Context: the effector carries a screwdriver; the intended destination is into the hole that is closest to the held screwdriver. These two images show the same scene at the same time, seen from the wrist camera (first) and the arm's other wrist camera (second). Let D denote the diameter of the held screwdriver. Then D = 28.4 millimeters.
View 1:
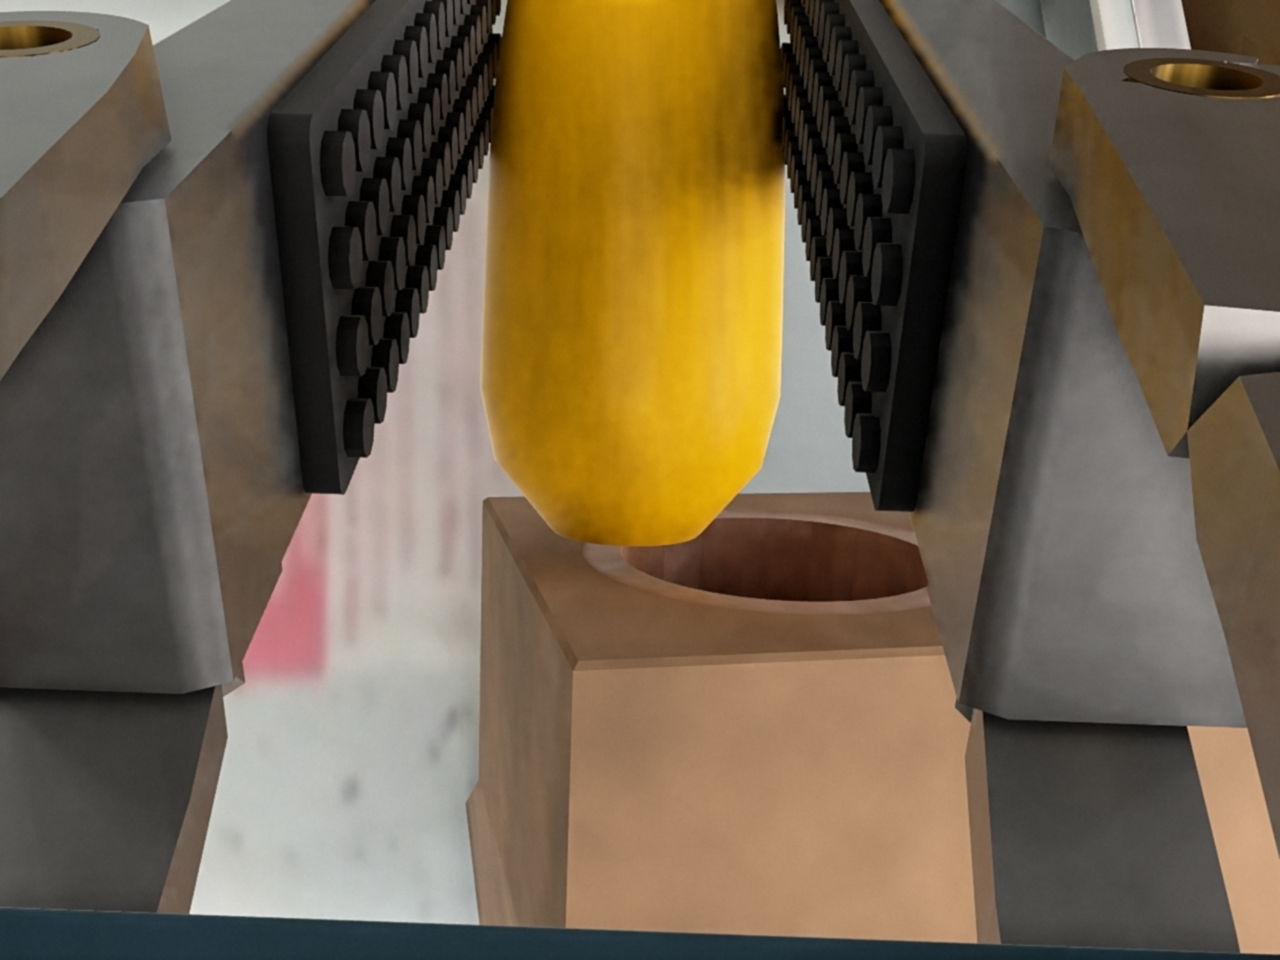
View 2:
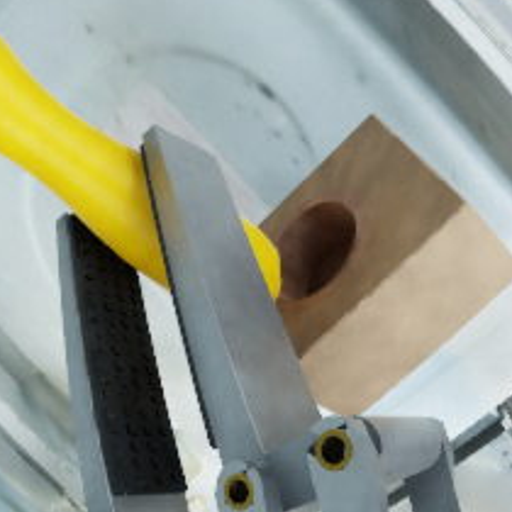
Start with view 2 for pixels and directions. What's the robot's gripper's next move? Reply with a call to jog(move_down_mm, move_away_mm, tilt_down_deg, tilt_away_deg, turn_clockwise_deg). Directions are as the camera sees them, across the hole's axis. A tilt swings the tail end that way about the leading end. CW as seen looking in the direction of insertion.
jog(-18.4, -0.7, 0, -2, 0)
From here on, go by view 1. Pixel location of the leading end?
[626, 531]
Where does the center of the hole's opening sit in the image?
[780, 555]
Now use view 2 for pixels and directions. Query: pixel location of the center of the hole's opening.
[310, 249]
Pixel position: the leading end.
[263, 293]
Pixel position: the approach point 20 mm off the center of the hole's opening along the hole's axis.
[263, 213]
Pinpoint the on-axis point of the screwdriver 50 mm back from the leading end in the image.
[125, 199]
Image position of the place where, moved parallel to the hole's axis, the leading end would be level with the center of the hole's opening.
[272, 299]
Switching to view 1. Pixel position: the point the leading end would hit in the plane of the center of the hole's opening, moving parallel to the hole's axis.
[625, 572]
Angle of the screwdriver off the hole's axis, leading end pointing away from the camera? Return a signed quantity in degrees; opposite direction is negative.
-2
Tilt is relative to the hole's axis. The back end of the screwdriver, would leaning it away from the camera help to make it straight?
No
